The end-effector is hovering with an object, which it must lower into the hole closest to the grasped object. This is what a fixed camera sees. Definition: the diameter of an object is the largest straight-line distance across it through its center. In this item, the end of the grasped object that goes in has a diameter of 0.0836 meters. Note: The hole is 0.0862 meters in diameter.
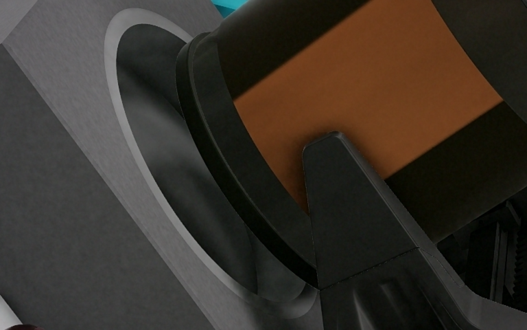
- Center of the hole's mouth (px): [215, 160]
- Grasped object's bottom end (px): [274, 168]
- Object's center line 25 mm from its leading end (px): [346, 118]
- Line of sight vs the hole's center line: 68.4°
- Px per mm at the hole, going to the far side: 1.4
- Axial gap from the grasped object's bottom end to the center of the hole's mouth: 11 mm
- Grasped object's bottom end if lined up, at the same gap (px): [249, 140]
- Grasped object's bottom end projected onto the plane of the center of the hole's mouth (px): [241, 188]

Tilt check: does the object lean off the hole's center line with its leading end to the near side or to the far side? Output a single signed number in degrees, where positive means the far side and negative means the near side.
0.3

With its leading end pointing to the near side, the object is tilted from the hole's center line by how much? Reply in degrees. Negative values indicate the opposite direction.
-0.3

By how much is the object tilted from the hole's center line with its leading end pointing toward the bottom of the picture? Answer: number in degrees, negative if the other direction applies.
3.8

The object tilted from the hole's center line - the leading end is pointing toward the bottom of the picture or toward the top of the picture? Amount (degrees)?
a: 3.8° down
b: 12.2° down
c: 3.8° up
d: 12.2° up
a

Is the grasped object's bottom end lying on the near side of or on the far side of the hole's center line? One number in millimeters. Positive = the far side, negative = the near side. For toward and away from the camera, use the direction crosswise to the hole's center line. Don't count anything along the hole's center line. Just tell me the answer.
6
